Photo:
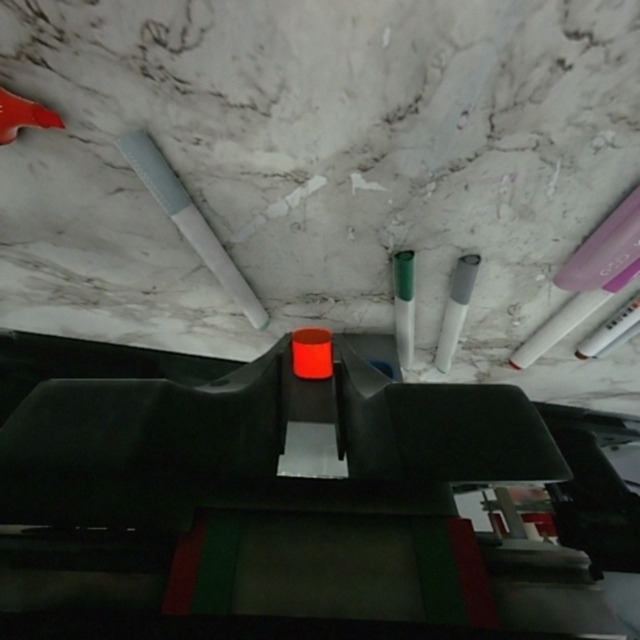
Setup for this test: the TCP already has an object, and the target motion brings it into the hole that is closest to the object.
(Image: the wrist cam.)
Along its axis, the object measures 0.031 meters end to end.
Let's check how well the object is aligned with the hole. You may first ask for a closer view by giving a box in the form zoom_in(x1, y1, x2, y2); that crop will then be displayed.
zoom_in(240, 320, 340, 420)
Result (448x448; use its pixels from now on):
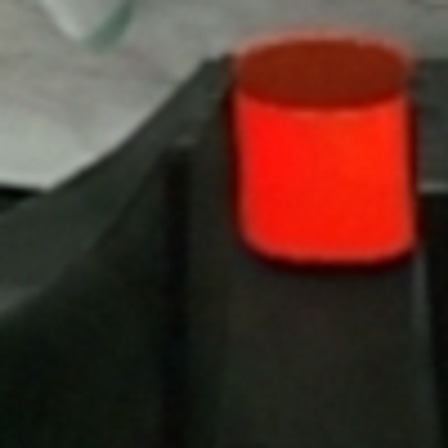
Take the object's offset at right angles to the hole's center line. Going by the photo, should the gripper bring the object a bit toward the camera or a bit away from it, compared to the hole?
A bit away from the camera, 3.5 mm.
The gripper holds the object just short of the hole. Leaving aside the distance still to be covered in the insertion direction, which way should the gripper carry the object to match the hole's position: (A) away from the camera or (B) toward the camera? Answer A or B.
A
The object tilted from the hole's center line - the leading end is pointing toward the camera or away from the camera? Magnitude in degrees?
toward, 6.9°
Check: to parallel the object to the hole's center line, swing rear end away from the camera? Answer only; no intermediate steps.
no
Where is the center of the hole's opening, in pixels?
x=331, y=224
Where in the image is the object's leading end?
x=332, y=214
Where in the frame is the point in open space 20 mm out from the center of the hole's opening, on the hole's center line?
x=325, y=154
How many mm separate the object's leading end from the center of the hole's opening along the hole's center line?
8.7 mm
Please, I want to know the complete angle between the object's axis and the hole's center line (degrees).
6.9°
